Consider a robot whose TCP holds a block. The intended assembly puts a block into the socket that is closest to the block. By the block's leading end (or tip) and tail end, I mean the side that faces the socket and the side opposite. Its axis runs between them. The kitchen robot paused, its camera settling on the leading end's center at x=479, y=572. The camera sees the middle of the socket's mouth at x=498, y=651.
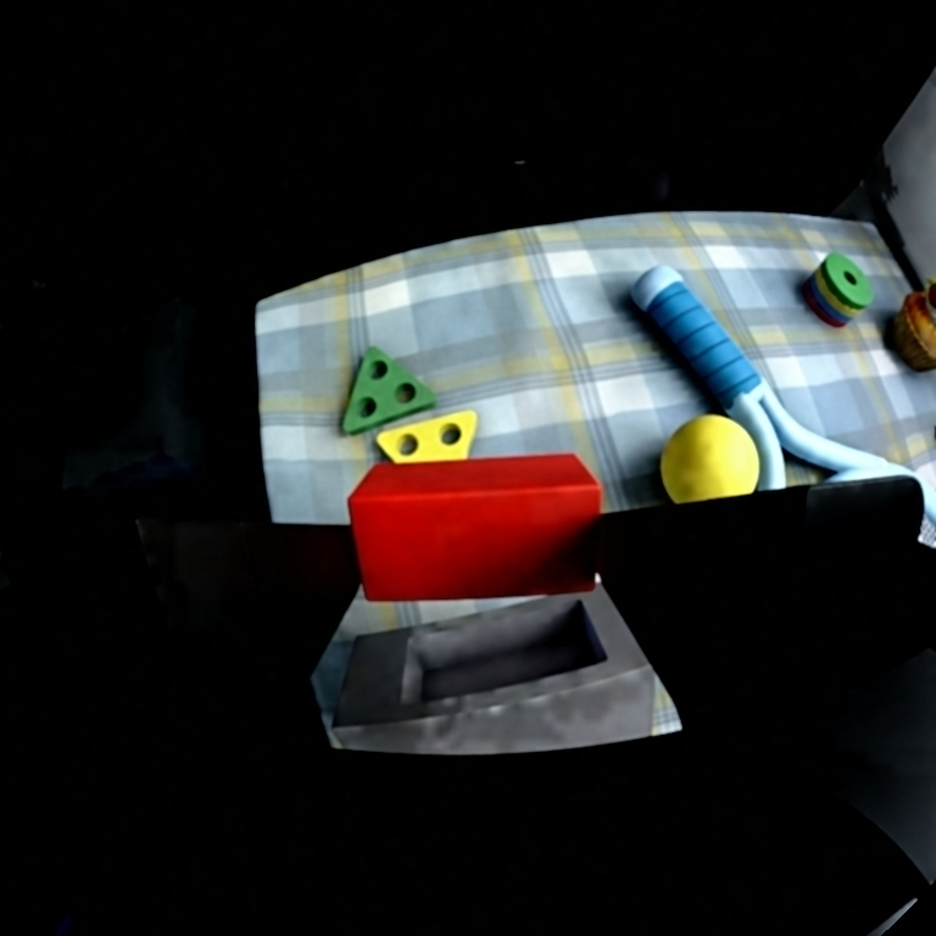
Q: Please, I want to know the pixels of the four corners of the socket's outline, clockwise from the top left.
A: x=408, y=637, x=580, y=598, x=609, y=660, x=400, y=705
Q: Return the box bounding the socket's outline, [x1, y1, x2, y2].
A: [400, 598, 609, 705]
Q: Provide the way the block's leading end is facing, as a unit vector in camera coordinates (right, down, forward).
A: [0.06, 0.95, 0.29]
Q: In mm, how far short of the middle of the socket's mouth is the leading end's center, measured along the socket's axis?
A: 34 mm
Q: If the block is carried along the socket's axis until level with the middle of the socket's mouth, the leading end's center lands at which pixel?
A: x=503, y=658
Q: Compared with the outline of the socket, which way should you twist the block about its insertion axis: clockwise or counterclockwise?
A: Twist it counterclockwise.
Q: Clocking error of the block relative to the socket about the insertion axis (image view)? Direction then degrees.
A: CW 3 deg
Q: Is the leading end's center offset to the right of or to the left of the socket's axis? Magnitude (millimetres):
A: 1 mm right
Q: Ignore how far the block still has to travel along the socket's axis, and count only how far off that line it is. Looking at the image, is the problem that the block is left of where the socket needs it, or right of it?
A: It's right of it.
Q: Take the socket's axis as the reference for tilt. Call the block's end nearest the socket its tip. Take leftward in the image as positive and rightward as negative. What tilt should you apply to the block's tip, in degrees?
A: -10°
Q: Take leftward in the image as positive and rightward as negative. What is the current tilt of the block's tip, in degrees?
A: 10°
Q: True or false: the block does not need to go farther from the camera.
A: False
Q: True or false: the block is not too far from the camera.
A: True
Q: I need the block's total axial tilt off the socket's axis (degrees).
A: 10
